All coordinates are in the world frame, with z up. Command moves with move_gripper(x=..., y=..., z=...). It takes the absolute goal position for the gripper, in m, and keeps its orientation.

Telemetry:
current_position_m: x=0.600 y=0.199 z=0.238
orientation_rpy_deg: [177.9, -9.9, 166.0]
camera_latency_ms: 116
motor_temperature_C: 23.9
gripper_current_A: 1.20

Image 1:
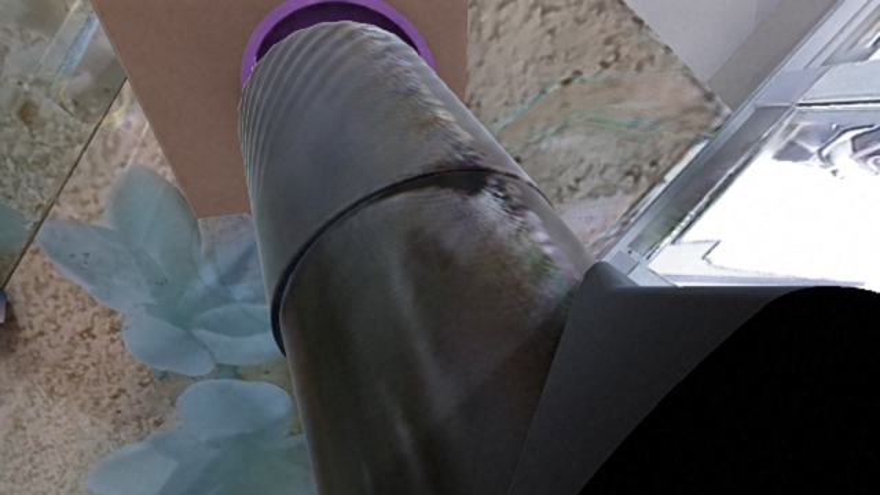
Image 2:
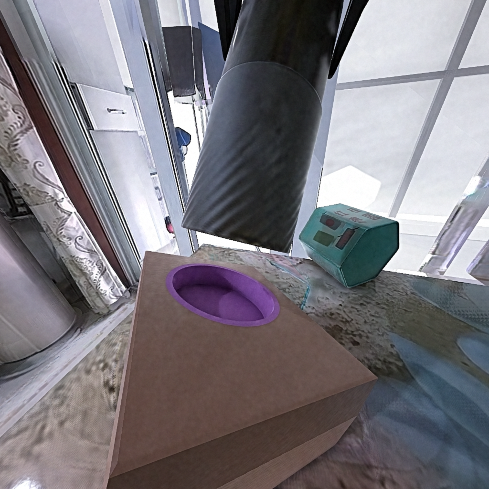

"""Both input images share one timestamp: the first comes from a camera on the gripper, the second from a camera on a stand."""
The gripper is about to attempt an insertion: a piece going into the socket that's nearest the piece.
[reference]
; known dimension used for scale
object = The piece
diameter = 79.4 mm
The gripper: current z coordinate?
0.238
